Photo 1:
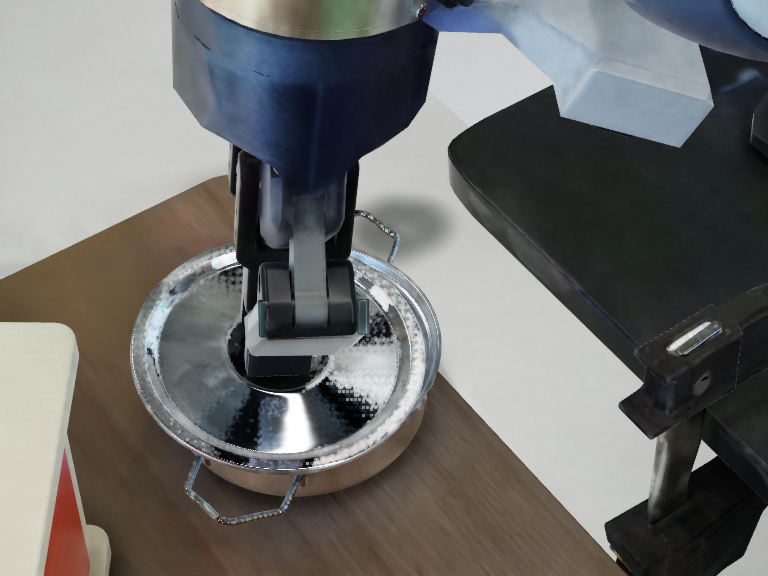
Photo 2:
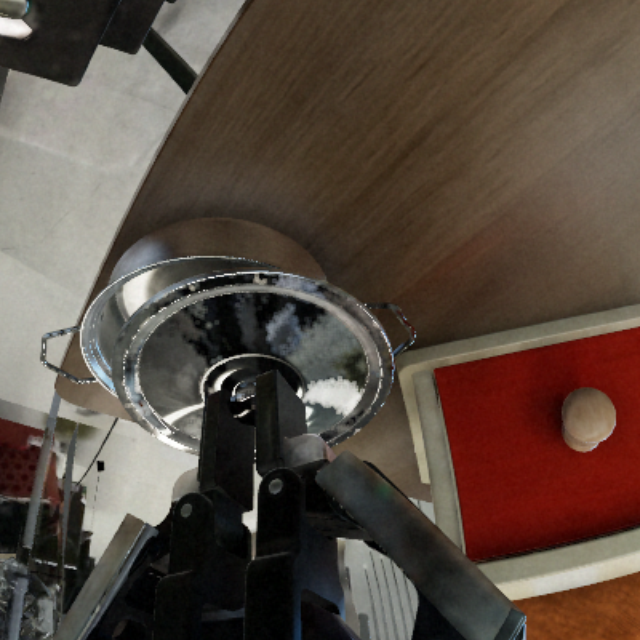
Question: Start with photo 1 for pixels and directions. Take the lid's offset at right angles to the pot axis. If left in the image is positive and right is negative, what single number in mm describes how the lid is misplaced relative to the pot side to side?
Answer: +6.3 mm
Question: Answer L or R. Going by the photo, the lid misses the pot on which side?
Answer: L
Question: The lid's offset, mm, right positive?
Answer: -6.3 mm
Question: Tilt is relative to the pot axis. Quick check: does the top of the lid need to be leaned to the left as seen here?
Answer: Yes.
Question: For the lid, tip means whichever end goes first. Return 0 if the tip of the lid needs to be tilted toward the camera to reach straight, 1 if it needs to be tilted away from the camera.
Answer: 0
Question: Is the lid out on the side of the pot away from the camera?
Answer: No
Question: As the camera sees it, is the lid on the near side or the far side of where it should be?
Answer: the near side
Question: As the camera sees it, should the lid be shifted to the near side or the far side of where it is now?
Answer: the far side
